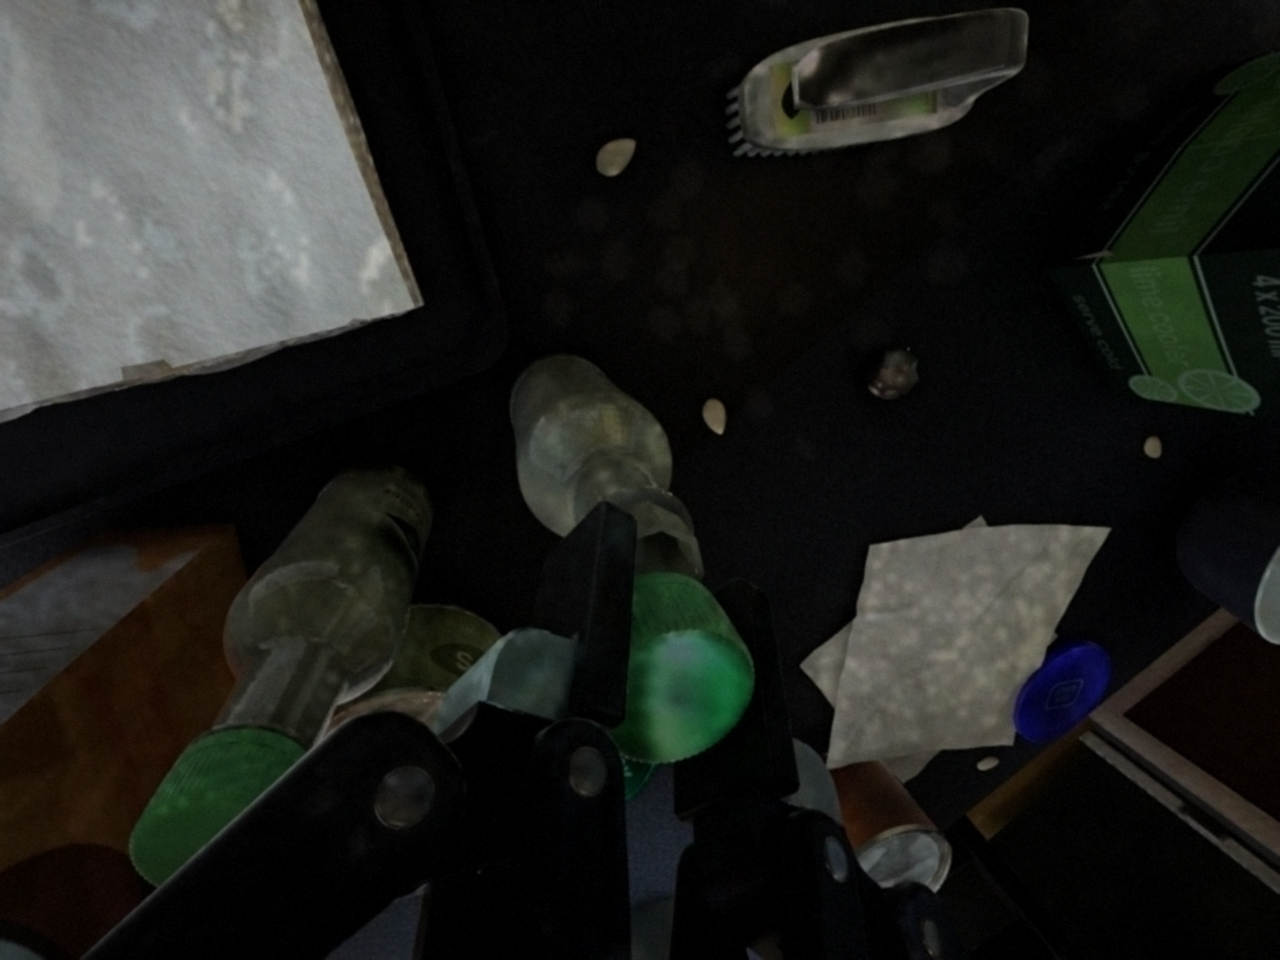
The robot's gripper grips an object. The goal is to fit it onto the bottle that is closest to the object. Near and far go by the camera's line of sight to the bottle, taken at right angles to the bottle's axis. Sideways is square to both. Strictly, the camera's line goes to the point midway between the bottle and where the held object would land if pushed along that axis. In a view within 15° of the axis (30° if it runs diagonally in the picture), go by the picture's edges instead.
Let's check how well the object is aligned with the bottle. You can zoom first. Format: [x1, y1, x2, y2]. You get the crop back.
[510, 480, 760, 730]
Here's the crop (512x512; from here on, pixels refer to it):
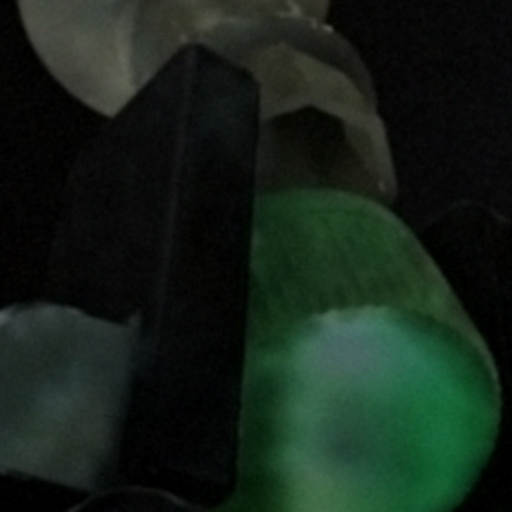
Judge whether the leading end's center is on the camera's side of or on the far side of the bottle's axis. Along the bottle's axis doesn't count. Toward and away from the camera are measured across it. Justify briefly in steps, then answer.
Leading end at (288, 321), bottle at (295, 191)
Gap along the axis ≈ 13.6 mm
Pushed straight on, it lands at (251, 238)
Its miss has a component of 22.3 px away from the camera
Scale that way ≈ 8.81 px/mm
Offset = 22.3 / 8.81 = 2.5 mm
Answer: far side
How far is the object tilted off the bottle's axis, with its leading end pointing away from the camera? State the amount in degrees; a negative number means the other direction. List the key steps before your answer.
Leading end at (288, 321)
10 mm back along its center line: (321, 400)
If it were straight, that would be at (321, 397)
The difference has a component of 2.1 px away from the camera
At about 10.09 px/mm, that's 2.1 / 10.09 = 0.2 mm
Its tail end leans asin(0.2 / 10) = 1° that way, so its leading end points towards the camera
Answer: -1
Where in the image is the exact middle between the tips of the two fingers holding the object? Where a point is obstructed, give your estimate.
(307, 187)
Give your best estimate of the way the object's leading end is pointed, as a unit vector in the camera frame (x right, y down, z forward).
[-0.24, -0.35, 0.91]
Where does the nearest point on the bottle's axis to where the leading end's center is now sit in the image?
(337, 269)
